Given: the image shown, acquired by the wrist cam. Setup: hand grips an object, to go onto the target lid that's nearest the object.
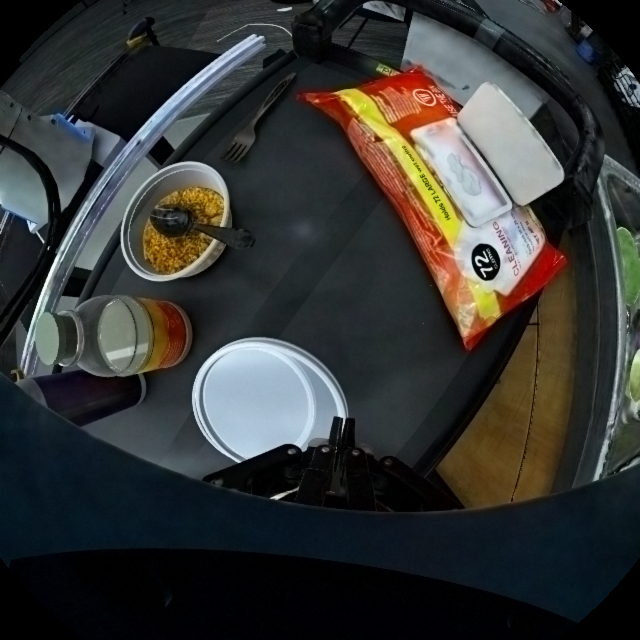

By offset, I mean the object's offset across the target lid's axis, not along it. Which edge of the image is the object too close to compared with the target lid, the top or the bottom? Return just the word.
top
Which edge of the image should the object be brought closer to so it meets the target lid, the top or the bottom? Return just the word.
bottom
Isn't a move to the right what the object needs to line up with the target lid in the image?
No
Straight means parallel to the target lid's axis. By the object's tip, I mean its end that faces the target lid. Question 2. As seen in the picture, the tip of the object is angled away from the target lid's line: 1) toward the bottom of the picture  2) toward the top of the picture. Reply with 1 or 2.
2
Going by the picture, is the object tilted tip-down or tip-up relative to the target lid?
tip-up
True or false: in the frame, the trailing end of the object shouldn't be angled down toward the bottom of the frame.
True
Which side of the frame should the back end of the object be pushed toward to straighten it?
Right
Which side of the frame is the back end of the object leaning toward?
Left
